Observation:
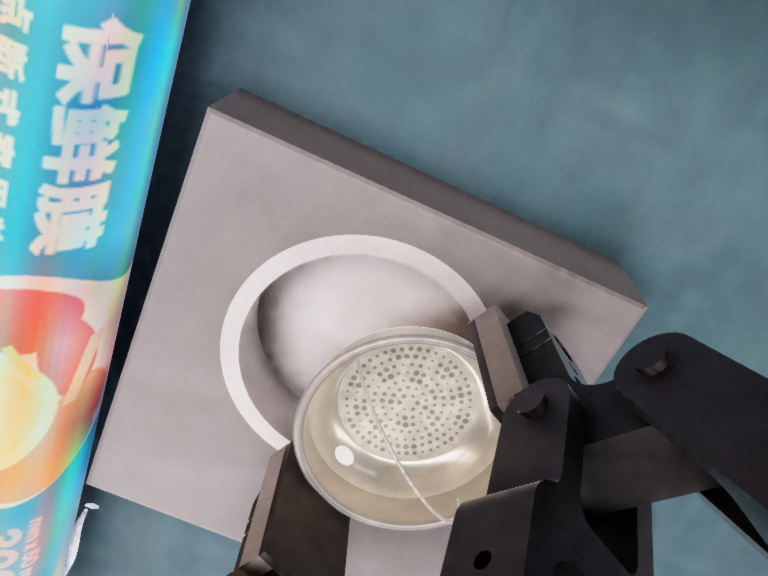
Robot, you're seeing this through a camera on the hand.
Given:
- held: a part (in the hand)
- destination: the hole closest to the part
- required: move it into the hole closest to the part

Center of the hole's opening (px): (358, 366)
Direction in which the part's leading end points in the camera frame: [0.00, -0.40, 0.92]
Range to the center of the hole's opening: 16.0 cm
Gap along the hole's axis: 1.4 mm
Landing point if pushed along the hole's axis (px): (409, 398)
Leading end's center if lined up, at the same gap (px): (358, 369)
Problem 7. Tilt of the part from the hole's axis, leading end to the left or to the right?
Left
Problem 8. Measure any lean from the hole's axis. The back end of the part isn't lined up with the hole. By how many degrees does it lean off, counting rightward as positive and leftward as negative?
+4°
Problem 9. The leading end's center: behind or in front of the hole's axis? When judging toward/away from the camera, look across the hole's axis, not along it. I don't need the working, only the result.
Behind
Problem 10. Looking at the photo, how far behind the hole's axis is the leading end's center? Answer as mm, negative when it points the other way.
7.2
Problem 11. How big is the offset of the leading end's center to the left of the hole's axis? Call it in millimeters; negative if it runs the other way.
-12.9
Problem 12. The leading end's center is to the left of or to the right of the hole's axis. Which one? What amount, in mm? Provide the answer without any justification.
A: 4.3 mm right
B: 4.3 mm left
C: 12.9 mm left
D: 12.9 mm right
D
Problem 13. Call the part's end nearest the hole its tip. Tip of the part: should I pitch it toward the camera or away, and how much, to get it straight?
Toward, 2°
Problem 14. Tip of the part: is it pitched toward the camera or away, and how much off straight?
Away, 2°
